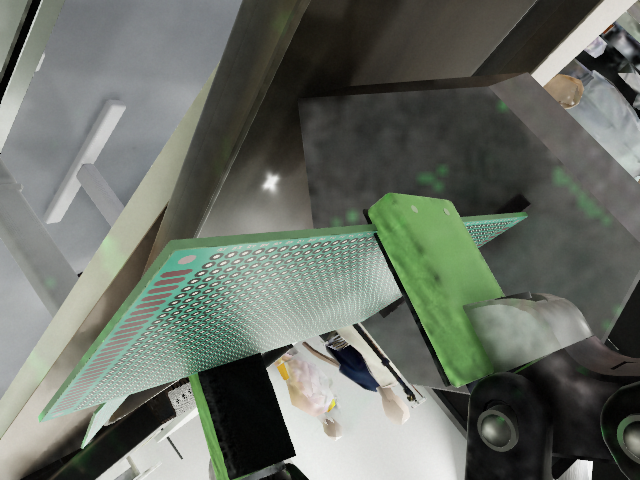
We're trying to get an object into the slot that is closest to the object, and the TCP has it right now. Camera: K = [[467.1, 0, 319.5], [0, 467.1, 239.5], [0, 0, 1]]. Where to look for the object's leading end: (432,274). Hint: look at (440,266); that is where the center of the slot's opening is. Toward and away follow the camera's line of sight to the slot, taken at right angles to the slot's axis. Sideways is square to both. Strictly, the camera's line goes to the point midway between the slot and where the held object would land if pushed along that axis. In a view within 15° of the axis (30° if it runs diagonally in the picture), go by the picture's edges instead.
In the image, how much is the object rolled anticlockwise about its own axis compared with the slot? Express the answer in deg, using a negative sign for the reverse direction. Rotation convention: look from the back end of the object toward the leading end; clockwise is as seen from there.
-3

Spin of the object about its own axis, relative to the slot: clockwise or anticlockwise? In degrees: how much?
3 degrees clockwise

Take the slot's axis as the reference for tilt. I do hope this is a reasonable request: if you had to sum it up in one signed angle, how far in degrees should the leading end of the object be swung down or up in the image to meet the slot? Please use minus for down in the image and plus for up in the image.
+14°

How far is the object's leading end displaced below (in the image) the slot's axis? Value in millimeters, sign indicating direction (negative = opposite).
0.6

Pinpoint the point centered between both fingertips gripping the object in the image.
(283,261)

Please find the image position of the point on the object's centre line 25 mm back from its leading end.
(392,284)

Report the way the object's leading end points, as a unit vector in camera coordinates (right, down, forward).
[0.69, -0.07, 0.72]

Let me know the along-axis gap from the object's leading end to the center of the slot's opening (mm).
6.4

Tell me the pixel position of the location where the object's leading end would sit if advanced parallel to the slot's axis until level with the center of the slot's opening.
(440,267)
